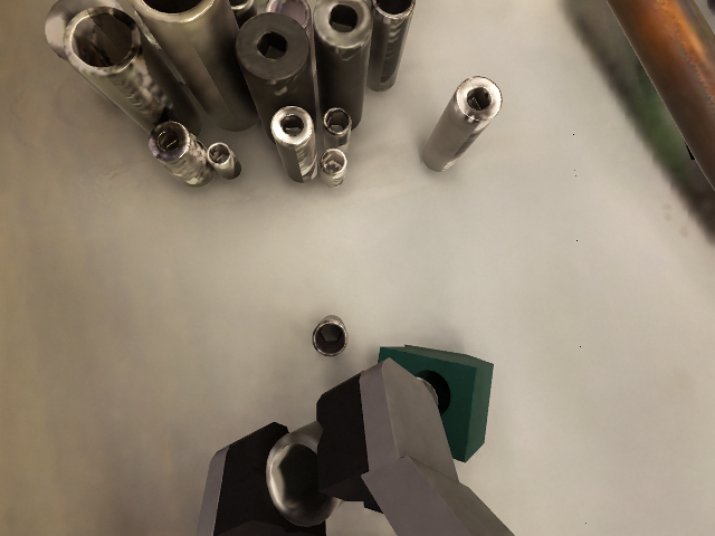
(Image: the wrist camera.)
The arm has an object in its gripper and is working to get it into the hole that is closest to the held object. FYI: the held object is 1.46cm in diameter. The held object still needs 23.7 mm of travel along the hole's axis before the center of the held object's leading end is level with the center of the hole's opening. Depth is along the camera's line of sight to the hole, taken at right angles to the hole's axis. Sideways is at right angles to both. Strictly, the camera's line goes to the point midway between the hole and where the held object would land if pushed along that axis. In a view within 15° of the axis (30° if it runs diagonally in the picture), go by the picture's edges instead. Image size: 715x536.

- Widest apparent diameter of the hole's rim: 49 px
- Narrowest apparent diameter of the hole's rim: 43 px
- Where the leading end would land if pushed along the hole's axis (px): [439, 392]
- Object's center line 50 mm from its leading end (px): [338, 452]
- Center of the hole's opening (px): [428, 393]
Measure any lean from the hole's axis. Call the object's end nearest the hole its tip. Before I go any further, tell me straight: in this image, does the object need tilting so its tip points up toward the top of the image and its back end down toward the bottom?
No
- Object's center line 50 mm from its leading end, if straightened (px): [327, 430]
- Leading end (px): [416, 400]
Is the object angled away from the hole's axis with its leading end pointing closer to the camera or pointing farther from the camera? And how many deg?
Farther, 1.4°
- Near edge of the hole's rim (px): [449, 386]
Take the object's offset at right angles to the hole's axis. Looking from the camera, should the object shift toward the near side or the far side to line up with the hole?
Far side
